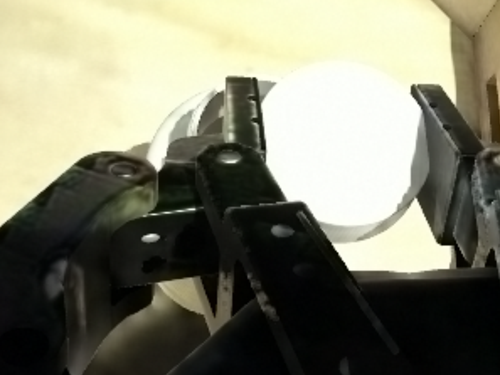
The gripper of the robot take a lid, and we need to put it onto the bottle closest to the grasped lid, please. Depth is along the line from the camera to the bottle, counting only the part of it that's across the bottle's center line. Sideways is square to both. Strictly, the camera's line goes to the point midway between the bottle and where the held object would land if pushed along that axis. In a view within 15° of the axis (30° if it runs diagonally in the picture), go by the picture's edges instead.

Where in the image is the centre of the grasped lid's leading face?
(335, 159)
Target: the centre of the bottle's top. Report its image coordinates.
(263, 137)
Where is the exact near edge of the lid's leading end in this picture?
(300, 235)
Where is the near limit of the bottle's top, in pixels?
(231, 199)
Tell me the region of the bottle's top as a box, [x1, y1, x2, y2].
[190, 72, 334, 207]
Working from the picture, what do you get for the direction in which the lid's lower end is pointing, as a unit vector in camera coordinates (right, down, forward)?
[0.00, 0.57, 0.82]
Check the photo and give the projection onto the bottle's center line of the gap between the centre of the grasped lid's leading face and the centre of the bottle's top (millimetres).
6.8
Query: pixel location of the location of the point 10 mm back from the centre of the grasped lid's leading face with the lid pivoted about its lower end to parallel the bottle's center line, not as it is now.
(346, 142)
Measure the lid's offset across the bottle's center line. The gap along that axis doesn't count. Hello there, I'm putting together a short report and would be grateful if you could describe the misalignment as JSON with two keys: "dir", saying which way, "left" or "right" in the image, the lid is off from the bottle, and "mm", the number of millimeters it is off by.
{"dir": "right", "mm": 17.4}
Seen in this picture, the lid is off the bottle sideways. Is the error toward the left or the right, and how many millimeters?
Toward the right, 17.4 mm
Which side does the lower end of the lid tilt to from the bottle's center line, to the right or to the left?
right
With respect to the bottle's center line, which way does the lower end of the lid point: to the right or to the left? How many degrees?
3° right
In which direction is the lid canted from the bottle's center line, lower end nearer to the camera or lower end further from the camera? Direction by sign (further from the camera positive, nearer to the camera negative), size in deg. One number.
-1
